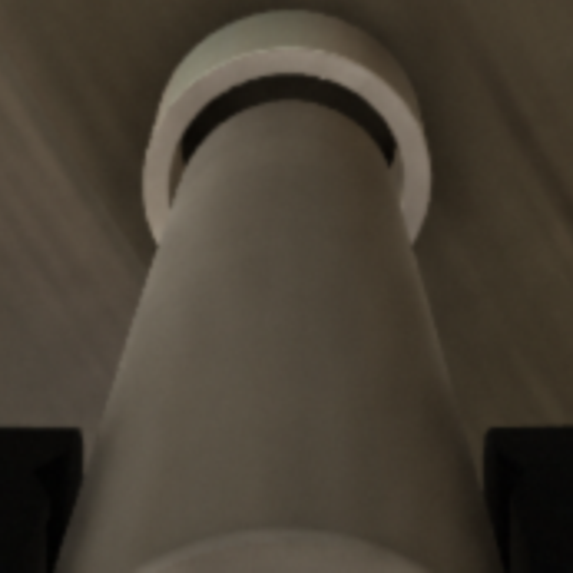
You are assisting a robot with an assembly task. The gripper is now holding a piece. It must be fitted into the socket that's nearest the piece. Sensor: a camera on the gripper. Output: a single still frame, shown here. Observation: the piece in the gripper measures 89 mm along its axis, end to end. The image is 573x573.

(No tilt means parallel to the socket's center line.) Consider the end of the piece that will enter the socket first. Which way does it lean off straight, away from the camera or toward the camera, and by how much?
Away from the camera, 11°
